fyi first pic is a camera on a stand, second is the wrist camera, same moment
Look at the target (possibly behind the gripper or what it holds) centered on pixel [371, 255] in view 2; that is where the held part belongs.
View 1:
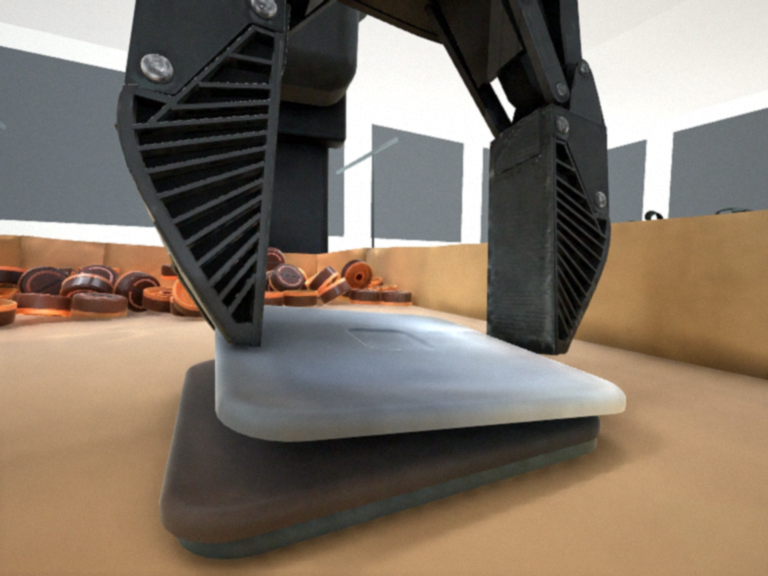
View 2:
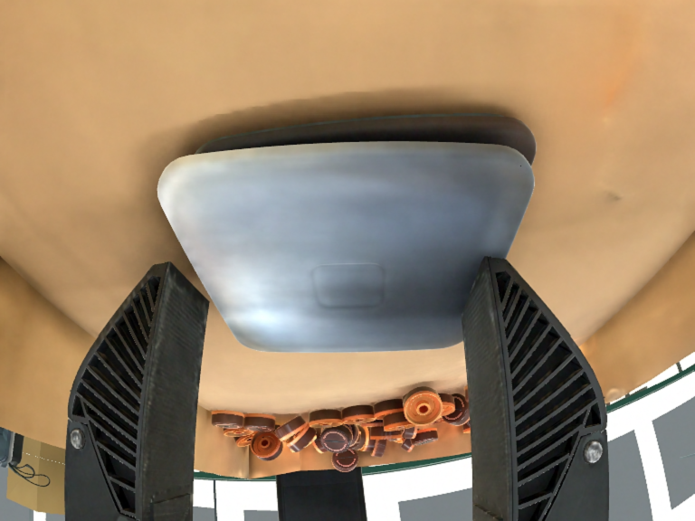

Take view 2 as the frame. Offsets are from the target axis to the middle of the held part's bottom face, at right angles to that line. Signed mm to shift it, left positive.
-6.3 mm
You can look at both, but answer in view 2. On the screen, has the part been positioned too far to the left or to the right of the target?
It has been positioned too far to the left.
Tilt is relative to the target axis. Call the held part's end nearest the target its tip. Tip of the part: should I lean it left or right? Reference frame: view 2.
Left.
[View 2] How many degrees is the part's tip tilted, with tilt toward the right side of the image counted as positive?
5°
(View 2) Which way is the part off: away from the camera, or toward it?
toward
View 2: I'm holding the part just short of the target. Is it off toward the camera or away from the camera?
It's off toward the camera.
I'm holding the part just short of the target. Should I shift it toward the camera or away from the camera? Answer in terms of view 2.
I should shift it away from the camera.
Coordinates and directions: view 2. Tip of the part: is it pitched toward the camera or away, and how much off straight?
Away, 5°
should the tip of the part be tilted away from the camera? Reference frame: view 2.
no
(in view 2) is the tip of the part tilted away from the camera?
yes
